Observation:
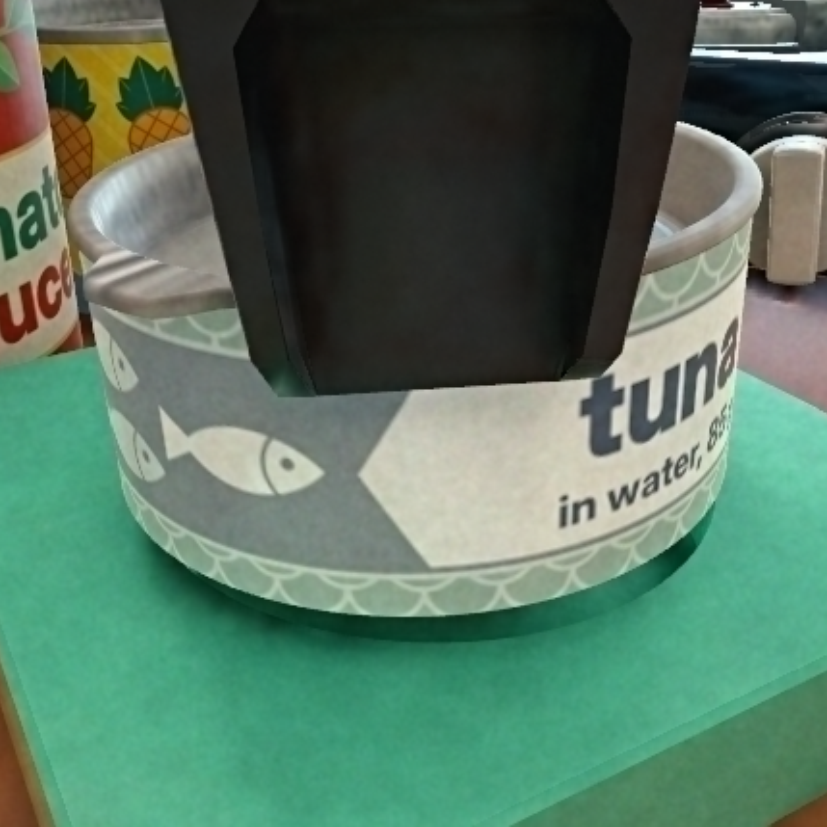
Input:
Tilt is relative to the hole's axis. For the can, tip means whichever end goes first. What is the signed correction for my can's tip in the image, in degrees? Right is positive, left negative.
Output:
-2°
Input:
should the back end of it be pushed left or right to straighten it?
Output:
right
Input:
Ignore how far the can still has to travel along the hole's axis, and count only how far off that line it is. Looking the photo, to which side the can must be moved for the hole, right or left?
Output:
Right
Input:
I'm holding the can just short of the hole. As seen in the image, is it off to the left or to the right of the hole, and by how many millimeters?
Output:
To the left, 0.9 mm
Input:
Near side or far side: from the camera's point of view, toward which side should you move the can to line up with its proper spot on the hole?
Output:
Far side
